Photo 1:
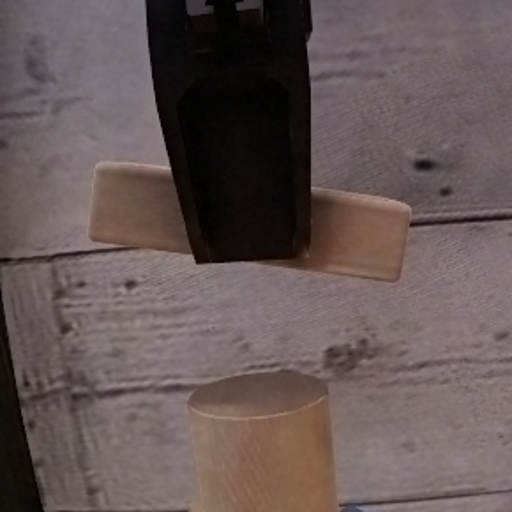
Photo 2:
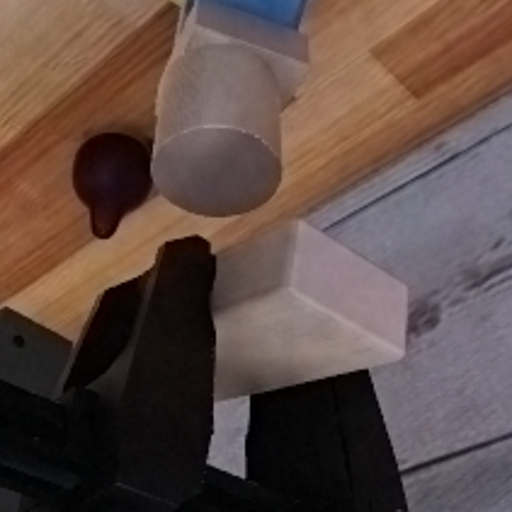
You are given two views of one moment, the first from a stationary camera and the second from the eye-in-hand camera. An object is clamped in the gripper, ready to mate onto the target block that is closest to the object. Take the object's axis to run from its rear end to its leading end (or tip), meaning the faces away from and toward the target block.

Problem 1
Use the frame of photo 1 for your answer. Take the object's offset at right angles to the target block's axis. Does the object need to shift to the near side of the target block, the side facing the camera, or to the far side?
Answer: near

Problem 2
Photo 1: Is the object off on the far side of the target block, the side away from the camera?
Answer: Yes

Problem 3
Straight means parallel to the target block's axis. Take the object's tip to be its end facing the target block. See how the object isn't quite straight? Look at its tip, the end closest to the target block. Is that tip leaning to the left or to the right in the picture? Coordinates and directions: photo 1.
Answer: Left

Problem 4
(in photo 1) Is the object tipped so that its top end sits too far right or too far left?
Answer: right

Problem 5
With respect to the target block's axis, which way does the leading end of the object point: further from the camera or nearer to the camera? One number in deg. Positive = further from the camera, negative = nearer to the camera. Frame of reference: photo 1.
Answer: 0
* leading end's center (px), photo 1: (244, 253)
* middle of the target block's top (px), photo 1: (257, 391)
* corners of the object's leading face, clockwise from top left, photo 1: (84, 241), (116, 228), (378, 264), (401, 285)
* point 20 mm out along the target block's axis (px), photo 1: (247, 296)
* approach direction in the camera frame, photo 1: [0.09, 0.98, 0.17]
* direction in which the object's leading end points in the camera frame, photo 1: [-0.14, 0.98, 0.15]
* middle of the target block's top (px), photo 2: (216, 175)
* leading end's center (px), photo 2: (244, 290)
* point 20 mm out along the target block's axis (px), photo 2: (212, 243)
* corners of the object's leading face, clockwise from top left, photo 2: (105, 298), (298, 210), (412, 281), (205, 347)
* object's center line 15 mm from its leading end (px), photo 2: (231, 360)
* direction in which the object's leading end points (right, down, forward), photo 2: [0.18, -0.81, 0.56]
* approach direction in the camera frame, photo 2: [0.04, -0.70, 0.71]
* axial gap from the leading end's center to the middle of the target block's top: 27.5 mm
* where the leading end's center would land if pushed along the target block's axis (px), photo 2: (246, 193)
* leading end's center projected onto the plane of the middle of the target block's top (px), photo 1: (257, 378)
